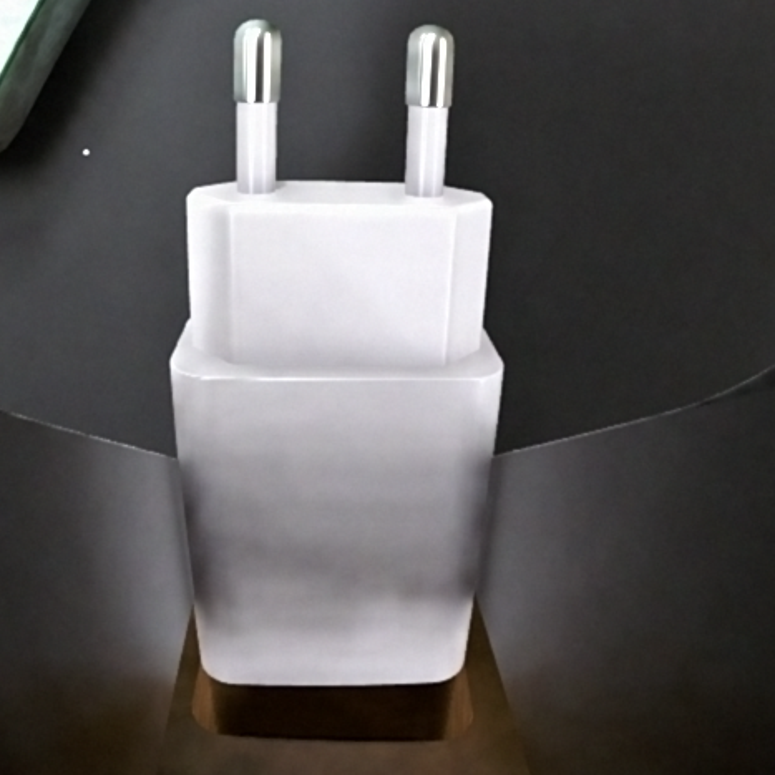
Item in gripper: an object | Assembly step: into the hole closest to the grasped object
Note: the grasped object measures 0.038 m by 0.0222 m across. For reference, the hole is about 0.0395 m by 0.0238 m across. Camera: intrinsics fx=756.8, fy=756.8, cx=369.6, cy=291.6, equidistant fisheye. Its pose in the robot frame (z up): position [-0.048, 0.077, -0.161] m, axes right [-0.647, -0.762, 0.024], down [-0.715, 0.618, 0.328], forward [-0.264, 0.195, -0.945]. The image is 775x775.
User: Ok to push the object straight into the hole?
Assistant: Not yet. Twist the object 2 degrees clockwise, as seen from its rear end. Move the object 6 mm towards the camera. Then slide it straight in.

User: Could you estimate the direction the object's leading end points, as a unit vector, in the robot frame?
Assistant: [-0.74, 0.67, 0.01]

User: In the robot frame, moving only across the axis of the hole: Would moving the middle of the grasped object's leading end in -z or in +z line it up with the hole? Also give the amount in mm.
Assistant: +z, 6 mm

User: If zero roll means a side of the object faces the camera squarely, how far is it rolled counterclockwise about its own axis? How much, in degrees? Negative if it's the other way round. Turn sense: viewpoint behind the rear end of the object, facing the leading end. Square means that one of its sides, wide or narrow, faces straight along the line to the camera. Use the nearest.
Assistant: +2

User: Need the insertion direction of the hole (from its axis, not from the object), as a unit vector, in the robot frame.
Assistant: [-0.73, 0.69, 0.00]

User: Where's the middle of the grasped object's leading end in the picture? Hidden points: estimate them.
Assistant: x=332, y=632

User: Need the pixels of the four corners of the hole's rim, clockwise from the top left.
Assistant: x=209, y=617, x=457, y=624, x=477, y=739, x=186, y=732

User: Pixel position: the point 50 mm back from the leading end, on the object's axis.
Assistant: x=337, y=321

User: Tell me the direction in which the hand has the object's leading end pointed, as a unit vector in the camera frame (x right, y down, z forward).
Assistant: [-0.04, 0.95, 0.31]

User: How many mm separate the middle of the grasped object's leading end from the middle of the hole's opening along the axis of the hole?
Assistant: 4 mm

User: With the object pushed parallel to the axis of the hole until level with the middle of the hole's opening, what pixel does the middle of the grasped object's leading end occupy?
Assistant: x=331, y=648
